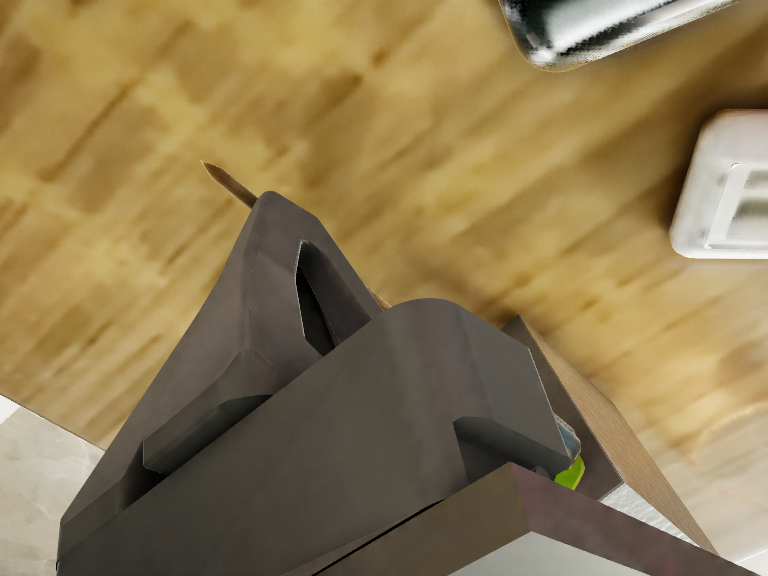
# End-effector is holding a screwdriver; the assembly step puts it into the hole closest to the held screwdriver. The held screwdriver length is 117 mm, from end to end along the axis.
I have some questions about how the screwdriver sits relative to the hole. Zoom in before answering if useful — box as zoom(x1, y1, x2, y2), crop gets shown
zoom(480, 370, 650, 540)
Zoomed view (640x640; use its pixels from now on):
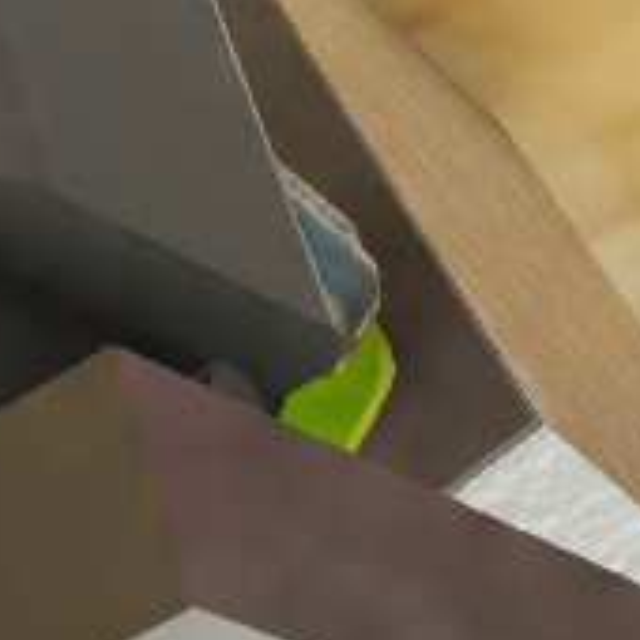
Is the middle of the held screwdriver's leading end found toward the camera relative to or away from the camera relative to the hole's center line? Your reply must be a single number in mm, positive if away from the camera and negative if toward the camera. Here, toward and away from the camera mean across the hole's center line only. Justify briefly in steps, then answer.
Leading end at [322, 325], hole at [257, 399]
Gap along the axis ≈ 0.6 mm
Pushed straight in, it lands at [327, 329]
Its miss has a component of 10.9 px toward the camera
Scale that way ≈ 11.04 px/mm
Offset = 10.9 / 11.04 = 1.0 mm
Answer: -1.0
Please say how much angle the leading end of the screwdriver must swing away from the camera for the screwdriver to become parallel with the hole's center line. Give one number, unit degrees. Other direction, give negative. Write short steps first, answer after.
If it were straight, the screwdriver would be seen about 44° from end-on
It's seen about 49° from end-on
Its back end leans 49 - 44 = 5° away from the camera, so its leading end points toward the camera
Answer: 5
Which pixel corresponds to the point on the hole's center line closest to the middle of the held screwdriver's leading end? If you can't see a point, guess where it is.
[253, 395]
